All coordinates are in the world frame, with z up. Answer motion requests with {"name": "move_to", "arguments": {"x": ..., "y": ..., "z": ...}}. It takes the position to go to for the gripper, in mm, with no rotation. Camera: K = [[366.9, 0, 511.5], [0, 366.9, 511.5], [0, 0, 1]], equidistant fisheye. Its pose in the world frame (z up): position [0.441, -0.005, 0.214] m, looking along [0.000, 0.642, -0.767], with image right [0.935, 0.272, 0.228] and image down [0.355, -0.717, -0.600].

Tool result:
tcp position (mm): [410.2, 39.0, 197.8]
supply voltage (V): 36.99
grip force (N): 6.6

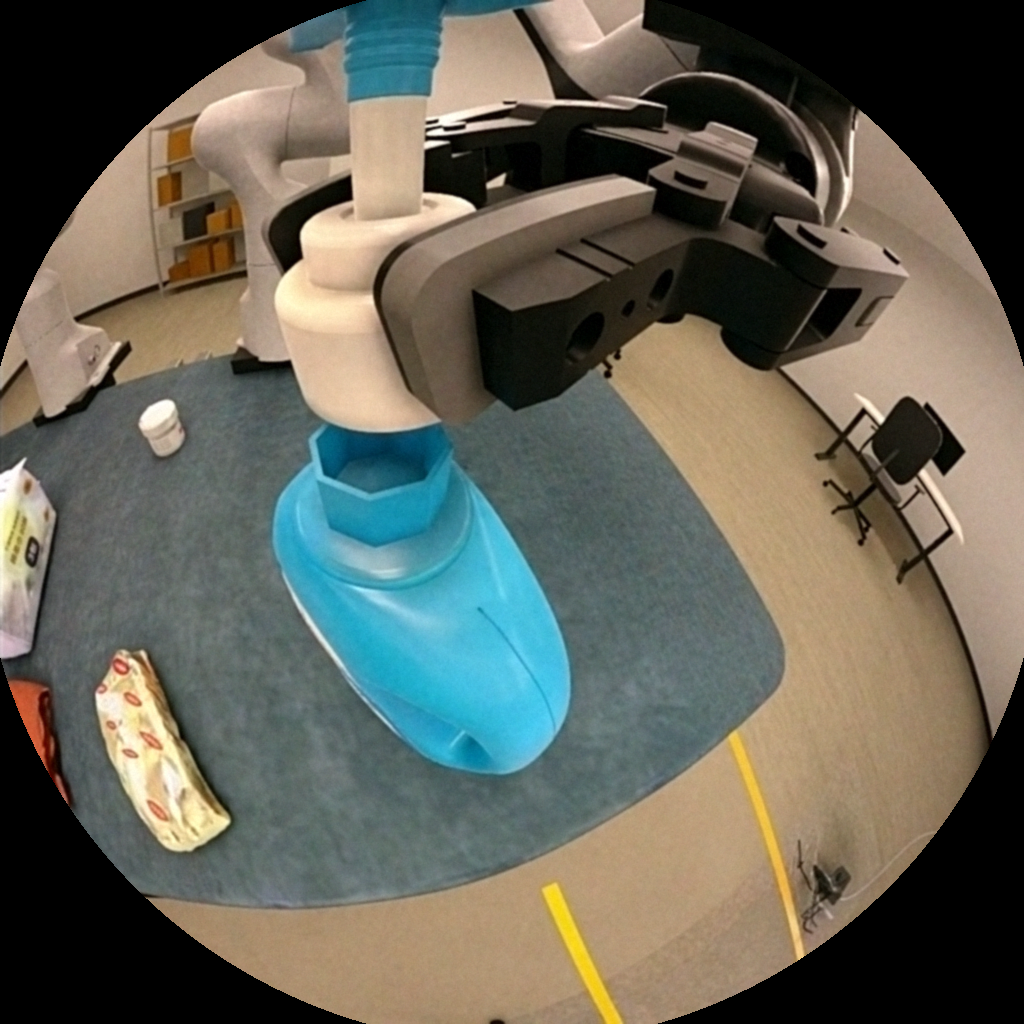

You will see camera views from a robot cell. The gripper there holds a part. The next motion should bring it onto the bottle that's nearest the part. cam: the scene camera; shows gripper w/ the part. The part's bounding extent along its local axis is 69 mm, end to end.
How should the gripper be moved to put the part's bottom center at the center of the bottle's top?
{"name": "move_to", "arguments": {"x": 408.5, "y": 35.0, "z": 180.0}}

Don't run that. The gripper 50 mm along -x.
{"name": "move_to", "arguments": {"x": 360.2, "y": 39.0, "z": 197.8}}

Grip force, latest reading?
6.6 N
